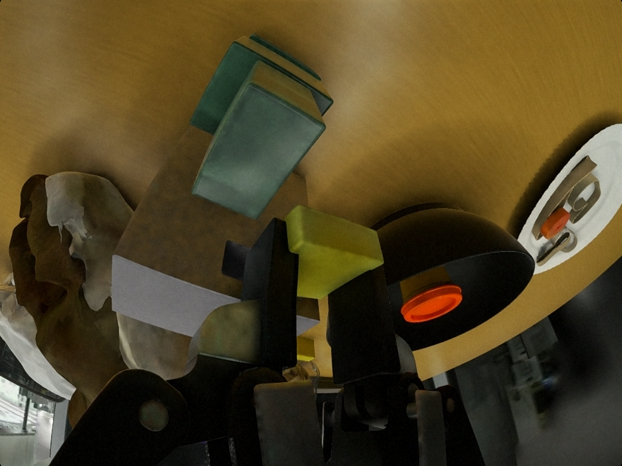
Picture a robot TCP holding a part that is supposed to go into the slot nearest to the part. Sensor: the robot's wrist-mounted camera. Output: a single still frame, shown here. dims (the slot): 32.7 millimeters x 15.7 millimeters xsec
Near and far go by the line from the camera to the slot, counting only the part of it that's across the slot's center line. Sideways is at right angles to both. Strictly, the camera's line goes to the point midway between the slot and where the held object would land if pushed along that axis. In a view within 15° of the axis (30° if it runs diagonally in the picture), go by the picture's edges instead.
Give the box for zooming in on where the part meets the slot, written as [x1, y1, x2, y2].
[170, 180, 370, 380]
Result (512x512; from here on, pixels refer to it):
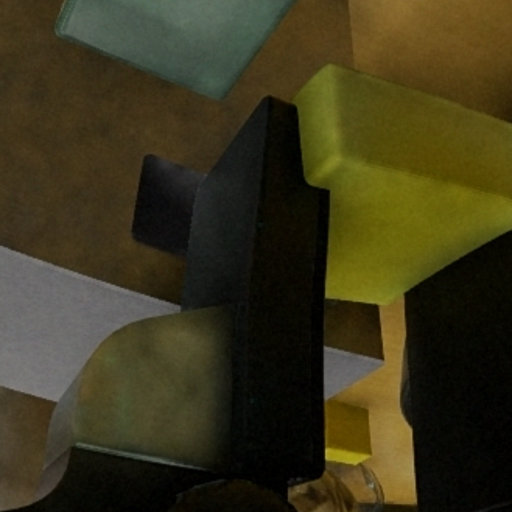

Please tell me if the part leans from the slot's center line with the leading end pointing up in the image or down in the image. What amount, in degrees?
up, 2°

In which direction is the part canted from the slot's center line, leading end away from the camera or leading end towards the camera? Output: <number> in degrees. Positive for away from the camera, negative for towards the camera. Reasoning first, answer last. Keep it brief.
If it were straight, the part would be seen about 45° from end-on
It's seen about 37° from end-on
Its back end leans 45 - 37 = 8° towards the camera, so its leading end points away from the camera
Final answer: 8

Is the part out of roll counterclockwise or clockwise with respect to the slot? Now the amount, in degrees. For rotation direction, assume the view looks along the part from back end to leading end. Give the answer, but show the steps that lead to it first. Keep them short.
Across its leading end, its midline runs from [294, 219] to [299, 298]
Matched to the slot, that would run from [299, 220] to [294, 297]
So it's rolled about 7° counterclockwise
Final answer: counterclockwise, 7°

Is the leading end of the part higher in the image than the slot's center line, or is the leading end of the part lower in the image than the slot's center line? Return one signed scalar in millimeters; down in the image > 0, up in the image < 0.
8.1

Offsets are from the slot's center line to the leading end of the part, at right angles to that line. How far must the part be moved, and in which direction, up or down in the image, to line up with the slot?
8.1 mm up

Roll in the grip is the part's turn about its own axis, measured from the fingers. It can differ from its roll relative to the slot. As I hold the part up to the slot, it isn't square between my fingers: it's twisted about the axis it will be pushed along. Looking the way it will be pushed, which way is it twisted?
Counterclockwise
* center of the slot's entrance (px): [242, 230]
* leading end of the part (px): [297, 257]
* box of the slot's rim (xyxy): [129, 149, 339, 306]
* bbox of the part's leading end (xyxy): [200, 199, 386, 308]
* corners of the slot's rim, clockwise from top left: [145, 149], [334, 221], [339, 306], [129, 239]
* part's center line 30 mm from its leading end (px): [431, 151]
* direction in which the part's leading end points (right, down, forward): [-0.54, 0.50, 0.67]
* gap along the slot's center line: 4.8 mm
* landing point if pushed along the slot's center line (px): [279, 273]
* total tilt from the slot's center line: 9°
